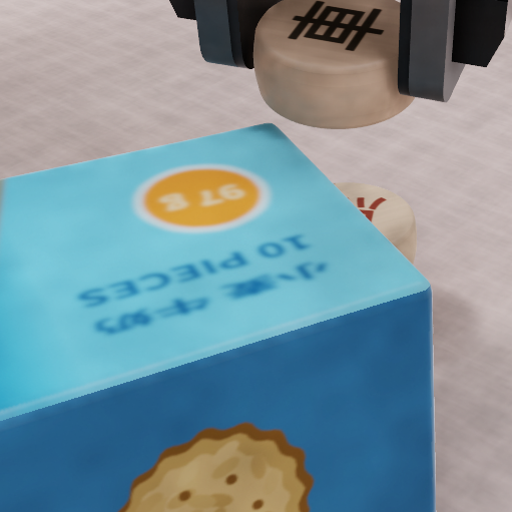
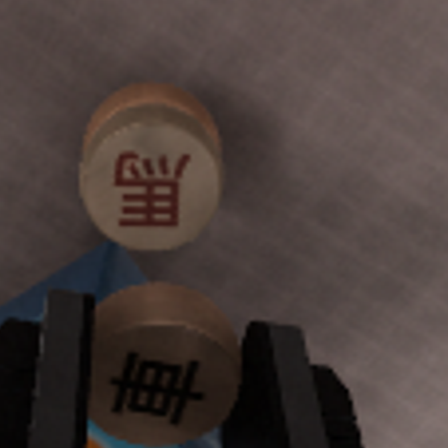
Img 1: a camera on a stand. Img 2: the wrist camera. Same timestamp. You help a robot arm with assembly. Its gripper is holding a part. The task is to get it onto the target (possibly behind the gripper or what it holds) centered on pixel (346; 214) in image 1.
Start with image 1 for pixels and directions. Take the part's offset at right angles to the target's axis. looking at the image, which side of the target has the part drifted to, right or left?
left
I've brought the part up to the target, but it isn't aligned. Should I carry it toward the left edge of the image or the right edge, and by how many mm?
The right edge, 1.3 mm
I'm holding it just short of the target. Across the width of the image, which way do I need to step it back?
To the right.
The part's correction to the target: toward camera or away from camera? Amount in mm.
Away from camera, 12.8 mm.
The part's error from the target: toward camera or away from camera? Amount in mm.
Toward camera, 12.8 mm.
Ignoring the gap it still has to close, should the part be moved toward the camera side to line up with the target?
No
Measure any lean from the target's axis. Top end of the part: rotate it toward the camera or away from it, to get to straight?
Away
